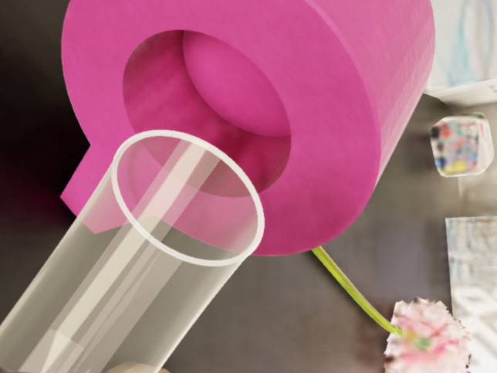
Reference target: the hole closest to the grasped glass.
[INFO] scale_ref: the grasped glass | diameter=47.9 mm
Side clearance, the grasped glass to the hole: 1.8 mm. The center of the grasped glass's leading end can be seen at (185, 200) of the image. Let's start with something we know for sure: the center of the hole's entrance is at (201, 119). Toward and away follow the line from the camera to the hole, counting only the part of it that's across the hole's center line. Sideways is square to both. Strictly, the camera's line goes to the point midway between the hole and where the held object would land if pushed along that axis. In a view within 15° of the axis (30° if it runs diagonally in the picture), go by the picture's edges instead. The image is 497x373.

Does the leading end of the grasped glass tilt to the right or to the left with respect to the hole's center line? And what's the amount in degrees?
3° left
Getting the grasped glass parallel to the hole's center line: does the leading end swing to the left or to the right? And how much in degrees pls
3° right
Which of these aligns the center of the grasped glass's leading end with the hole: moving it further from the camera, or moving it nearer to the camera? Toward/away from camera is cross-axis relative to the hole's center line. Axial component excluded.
Nearer
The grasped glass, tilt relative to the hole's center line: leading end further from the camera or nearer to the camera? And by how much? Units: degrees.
3° further
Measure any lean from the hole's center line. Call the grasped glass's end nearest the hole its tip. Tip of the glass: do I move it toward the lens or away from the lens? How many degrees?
Toward the lens, 3°
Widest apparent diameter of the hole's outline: 193 px
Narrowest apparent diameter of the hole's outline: 138 px
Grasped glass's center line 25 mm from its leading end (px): (142, 260)
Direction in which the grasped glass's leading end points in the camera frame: [0.42, -0.55, 0.72]
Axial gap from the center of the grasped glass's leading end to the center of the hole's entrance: 7.6 mm
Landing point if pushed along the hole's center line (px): (198, 184)
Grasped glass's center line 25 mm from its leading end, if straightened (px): (135, 258)
